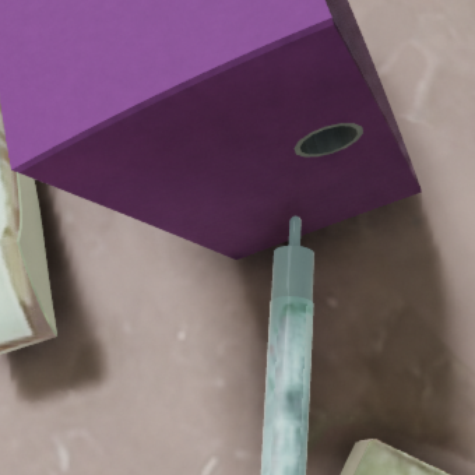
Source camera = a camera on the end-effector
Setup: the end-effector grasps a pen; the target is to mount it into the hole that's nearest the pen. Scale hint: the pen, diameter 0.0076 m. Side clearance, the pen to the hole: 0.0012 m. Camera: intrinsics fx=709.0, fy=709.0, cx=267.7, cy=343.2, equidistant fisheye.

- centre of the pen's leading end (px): [295, 216]
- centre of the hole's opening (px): [328, 140]
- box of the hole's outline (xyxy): [300, 126, 357, 154]
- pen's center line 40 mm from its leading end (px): [285, 436]
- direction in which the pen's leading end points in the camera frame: [0.05, -0.97, 0.23]
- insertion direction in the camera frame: [-0.27, -0.95, 0.14]
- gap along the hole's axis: 6.0 mm
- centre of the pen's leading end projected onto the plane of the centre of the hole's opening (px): [286, 186]
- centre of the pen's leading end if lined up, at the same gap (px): [340, 173]

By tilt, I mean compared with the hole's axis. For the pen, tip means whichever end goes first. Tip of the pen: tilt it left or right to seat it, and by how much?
Left by 18°

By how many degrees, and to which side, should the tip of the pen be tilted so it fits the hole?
18° to the left

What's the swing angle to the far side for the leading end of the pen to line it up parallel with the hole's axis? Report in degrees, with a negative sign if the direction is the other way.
-9

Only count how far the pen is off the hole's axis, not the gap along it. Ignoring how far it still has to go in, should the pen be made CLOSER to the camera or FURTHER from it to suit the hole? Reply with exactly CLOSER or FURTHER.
CLOSER

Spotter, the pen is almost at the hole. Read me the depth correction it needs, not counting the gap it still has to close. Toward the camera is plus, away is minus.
+15.3 mm
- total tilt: 20 degrees
